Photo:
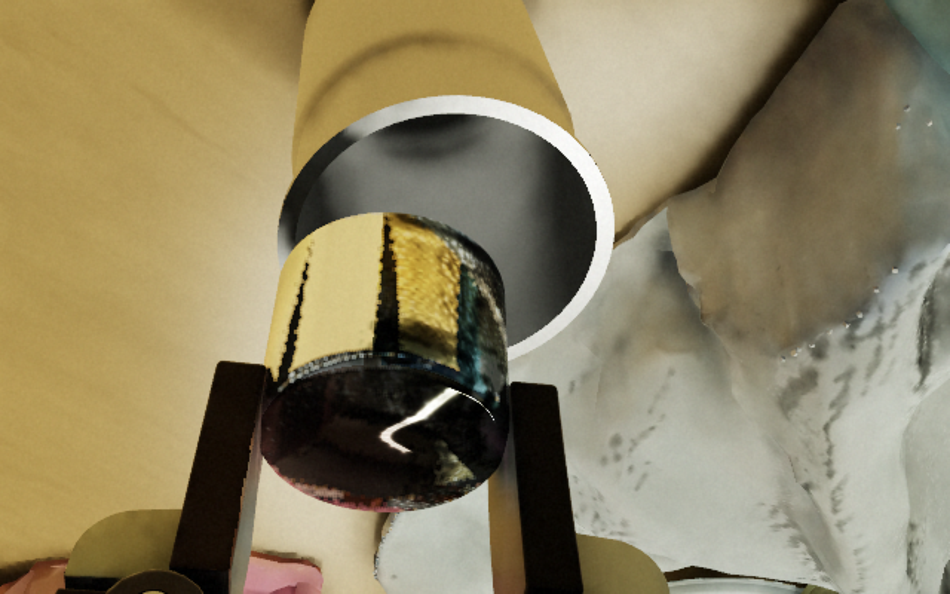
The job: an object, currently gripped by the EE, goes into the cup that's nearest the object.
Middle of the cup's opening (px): [447, 247]
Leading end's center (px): [392, 295]
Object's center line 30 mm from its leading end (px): [382, 444]
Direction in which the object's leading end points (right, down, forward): [-0.01, -0.72, 0.69]
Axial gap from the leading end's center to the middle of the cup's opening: 9 mm
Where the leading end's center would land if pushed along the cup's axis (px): [390, 264]
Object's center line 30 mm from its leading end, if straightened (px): [400, 424]
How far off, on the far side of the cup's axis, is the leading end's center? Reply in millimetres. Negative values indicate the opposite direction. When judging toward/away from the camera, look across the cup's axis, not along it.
2
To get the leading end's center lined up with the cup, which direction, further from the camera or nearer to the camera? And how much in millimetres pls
Nearer, 2 mm
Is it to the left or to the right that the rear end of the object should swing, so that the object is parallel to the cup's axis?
Right
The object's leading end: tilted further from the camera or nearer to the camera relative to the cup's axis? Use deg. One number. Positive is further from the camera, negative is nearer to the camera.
-7.7
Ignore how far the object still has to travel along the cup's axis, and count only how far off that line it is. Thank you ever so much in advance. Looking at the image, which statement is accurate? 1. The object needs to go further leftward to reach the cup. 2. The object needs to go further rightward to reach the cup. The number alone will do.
2
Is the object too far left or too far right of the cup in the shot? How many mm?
Left, 10 mm
